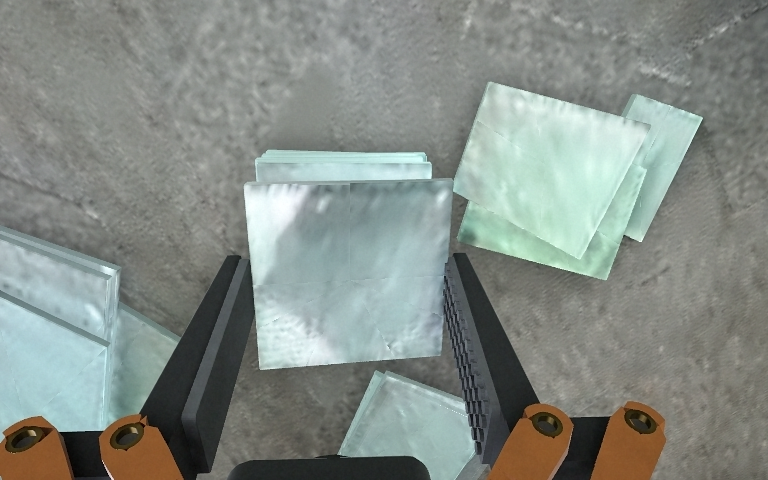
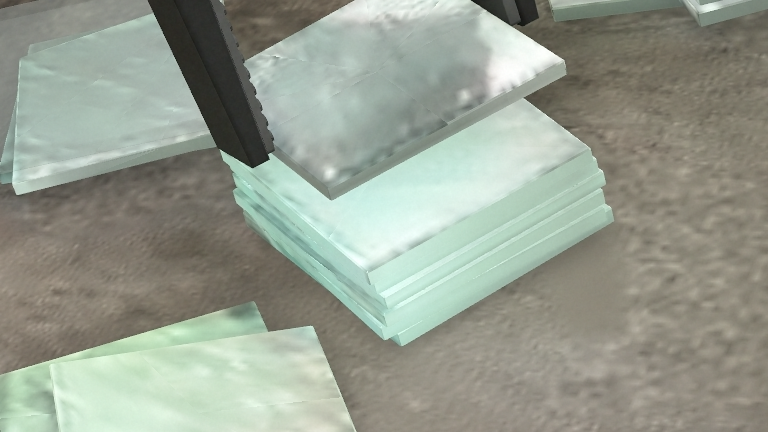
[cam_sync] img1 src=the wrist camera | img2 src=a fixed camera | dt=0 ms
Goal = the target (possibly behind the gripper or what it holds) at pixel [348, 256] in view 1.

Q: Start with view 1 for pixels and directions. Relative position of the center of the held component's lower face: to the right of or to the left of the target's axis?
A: right

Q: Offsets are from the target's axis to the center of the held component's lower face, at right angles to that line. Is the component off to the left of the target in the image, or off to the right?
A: It's off to the right.

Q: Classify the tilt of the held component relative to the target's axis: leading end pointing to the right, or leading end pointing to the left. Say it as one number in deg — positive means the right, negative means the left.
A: +1

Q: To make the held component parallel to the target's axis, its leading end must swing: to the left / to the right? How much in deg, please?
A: left, 1°

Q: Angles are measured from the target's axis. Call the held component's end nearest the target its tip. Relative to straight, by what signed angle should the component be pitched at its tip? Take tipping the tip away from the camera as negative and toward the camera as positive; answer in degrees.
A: -3°

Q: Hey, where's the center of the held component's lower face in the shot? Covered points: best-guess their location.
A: (350, 277)

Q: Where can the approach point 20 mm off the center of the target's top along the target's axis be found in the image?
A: (347, 278)

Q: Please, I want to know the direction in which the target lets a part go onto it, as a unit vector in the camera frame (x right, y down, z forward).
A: [-0.06, -0.33, 0.94]

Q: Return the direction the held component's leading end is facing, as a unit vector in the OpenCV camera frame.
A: [-0.04, -0.38, 0.92]

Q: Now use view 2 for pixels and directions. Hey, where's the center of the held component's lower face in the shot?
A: (379, 84)

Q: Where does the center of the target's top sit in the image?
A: (400, 146)

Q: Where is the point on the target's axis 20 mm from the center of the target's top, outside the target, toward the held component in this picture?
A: (380, 77)

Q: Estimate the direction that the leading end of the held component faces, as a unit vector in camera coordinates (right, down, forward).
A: [0.24, 0.81, 0.53]

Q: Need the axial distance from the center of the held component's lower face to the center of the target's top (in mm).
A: 18 mm

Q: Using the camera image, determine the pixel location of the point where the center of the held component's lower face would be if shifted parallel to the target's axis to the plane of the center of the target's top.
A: (397, 147)

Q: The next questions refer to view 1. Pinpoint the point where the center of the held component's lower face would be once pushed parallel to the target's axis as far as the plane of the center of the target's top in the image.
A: (350, 257)
